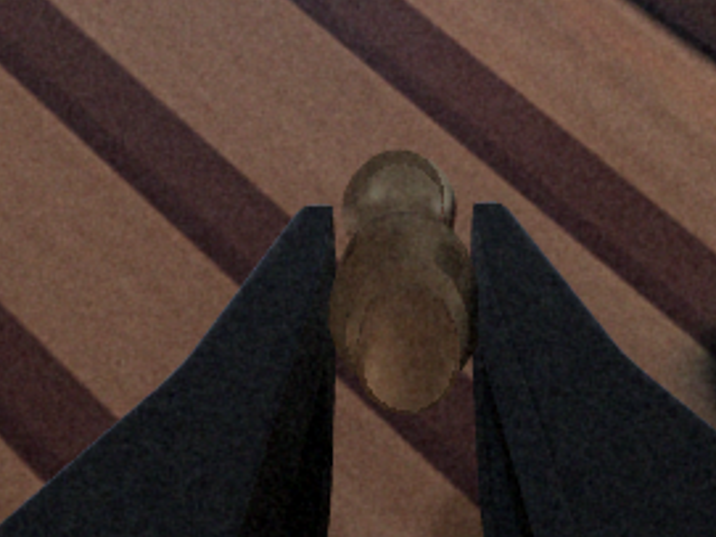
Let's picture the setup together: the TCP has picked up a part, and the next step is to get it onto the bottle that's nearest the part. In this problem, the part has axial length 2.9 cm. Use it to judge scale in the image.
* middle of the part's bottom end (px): [405, 282]
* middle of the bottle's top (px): [397, 196]
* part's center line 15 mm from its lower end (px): [406, 318]
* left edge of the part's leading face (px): [335, 282]
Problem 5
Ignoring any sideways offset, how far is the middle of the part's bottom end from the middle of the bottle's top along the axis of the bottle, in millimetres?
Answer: Unclear from nearly end-on: probably 7 to 21 mm. A look from the side would help.
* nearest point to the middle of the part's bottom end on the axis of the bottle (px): [394, 182]
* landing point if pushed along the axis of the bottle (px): [407, 288]
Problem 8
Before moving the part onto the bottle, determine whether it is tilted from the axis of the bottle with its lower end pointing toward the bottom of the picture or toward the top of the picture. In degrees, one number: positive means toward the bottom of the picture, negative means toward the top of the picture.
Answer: -16
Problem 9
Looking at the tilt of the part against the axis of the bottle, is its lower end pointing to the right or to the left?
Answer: left
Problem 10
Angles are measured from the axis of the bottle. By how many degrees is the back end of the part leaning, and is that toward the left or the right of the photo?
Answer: 2°, toward the right.
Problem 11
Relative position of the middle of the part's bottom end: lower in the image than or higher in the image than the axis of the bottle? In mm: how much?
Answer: 10 mm lower
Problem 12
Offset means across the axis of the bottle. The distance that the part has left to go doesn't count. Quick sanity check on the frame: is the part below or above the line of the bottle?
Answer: Below
